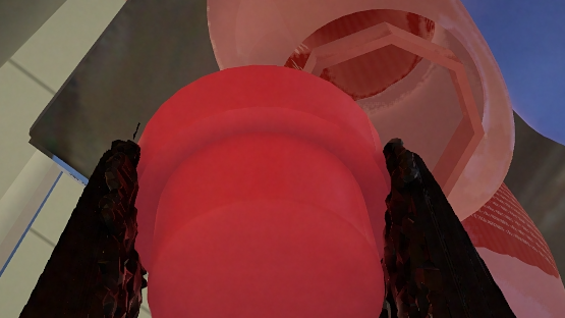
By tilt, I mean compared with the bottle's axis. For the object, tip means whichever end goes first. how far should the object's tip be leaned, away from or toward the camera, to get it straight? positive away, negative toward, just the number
+7°

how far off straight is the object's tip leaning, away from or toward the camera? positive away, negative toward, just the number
-7°

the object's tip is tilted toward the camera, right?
yes

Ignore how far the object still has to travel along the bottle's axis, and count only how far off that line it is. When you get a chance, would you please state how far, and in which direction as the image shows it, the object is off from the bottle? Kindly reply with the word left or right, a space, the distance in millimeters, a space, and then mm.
left 19.6 mm

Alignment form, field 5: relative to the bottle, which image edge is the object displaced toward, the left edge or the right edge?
Left edge

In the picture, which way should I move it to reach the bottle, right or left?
right
